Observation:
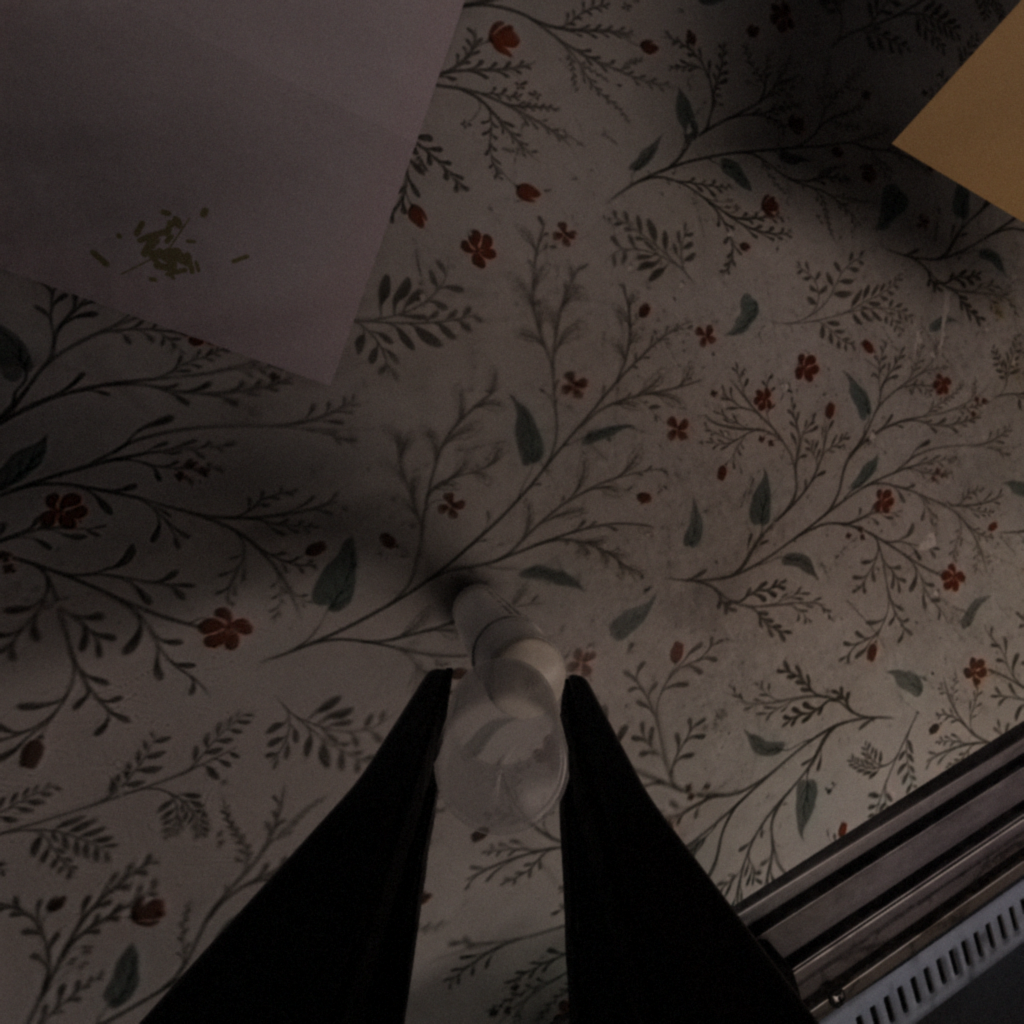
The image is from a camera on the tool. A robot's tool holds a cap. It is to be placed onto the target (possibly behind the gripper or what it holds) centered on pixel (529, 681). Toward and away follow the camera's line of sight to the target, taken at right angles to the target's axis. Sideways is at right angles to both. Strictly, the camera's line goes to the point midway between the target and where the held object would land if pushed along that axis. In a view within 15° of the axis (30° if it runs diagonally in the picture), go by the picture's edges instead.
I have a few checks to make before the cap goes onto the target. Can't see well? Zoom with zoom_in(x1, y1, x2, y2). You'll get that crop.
zoom_in(360, 580, 590, 810)
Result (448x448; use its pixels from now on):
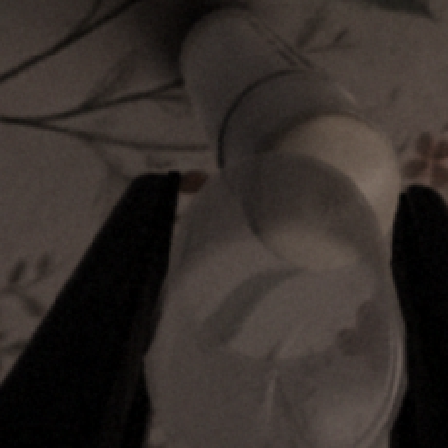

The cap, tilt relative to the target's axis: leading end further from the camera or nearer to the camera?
further

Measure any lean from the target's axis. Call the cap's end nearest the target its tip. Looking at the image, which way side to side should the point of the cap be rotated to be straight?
Left

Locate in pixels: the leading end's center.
(278, 257)

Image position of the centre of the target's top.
(330, 197)

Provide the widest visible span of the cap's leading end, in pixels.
216 px

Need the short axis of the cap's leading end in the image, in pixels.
209 px

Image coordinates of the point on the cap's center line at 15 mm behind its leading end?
(277, 314)

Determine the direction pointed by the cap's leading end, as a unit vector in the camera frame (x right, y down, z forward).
[-0.01, 0.05, 1.00]

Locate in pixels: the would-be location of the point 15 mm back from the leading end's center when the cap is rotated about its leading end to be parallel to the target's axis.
(308, 319)

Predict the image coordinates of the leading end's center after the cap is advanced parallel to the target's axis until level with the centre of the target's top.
(260, 217)
